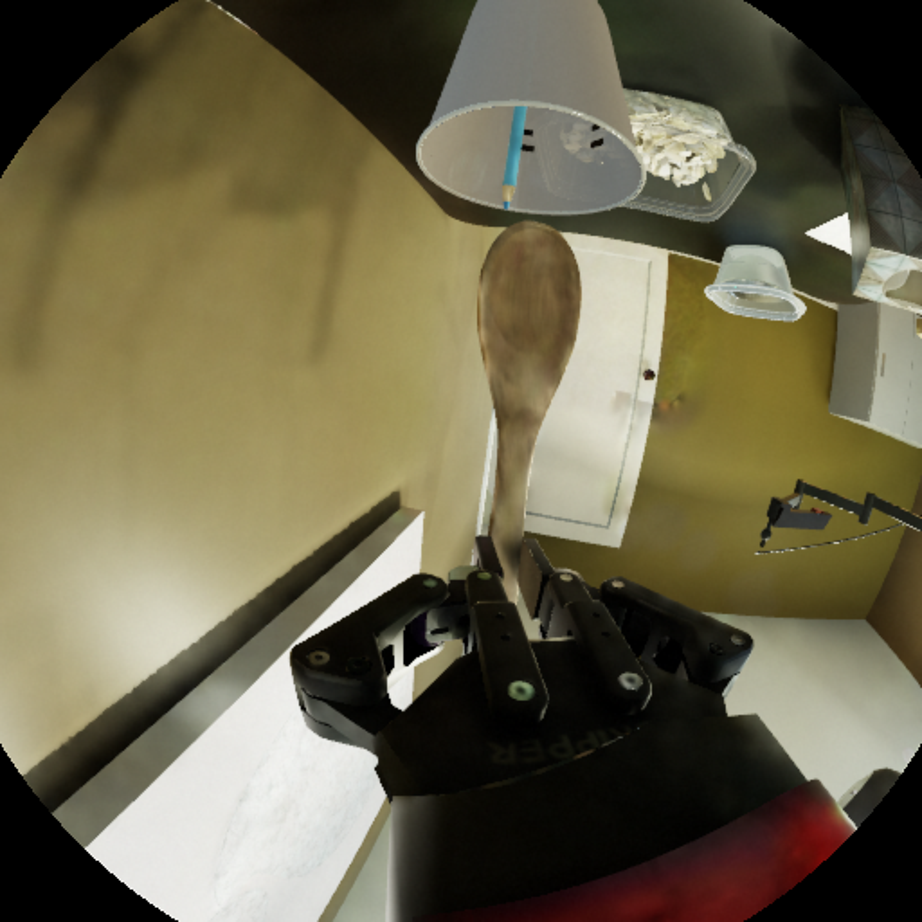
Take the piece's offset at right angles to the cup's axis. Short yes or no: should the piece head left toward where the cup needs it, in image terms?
Yes
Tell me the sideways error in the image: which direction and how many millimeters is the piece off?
Right, 4.8 mm
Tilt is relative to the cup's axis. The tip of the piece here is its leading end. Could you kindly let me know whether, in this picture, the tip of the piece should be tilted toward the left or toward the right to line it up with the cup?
The tip should be tilted toward the right.
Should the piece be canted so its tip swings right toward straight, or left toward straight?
Right
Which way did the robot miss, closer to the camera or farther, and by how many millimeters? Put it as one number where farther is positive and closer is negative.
+13.0 mm
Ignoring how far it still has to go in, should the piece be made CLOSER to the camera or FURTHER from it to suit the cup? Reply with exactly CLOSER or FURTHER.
CLOSER
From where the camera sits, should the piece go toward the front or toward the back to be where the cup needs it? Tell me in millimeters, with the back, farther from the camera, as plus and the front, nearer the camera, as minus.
-13.0 mm
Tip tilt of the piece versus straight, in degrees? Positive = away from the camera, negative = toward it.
+7°
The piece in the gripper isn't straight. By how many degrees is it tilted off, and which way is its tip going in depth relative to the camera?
7°, tip away from the camera
